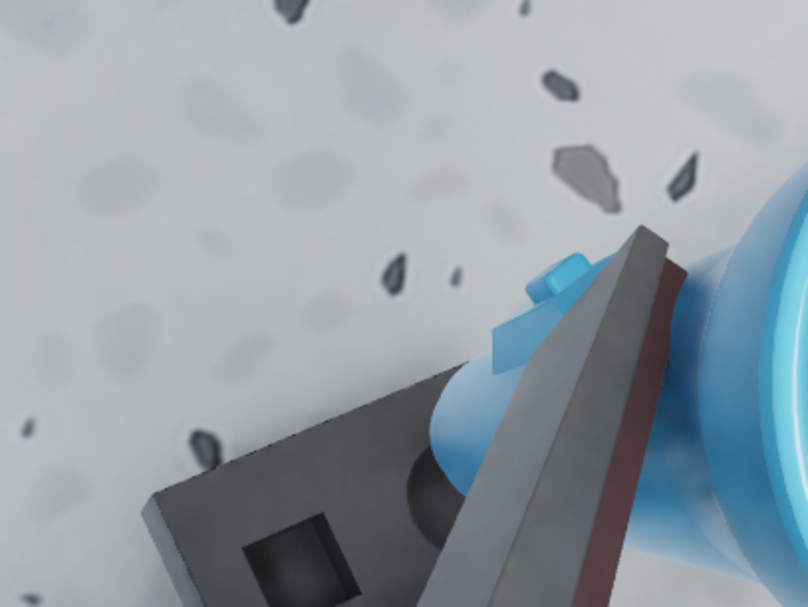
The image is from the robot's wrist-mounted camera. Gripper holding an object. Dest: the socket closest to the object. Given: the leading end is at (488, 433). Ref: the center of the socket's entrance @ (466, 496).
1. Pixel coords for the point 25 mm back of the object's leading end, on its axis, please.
(519, 430)

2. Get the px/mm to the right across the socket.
4.5

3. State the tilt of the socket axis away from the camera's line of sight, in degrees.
22

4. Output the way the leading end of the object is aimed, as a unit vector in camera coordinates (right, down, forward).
[-0.19, 0.01, 0.98]

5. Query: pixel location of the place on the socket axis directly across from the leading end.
(532, 452)

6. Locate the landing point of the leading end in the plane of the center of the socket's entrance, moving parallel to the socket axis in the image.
(427, 478)

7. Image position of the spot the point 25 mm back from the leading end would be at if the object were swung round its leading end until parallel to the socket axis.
(535, 397)

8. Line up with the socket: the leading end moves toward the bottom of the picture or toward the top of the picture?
down

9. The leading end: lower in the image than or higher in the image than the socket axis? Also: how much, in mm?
3 mm higher

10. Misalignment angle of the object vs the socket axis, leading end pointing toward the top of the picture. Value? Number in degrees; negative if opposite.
13

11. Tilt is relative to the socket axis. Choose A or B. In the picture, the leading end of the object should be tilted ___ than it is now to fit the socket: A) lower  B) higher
A
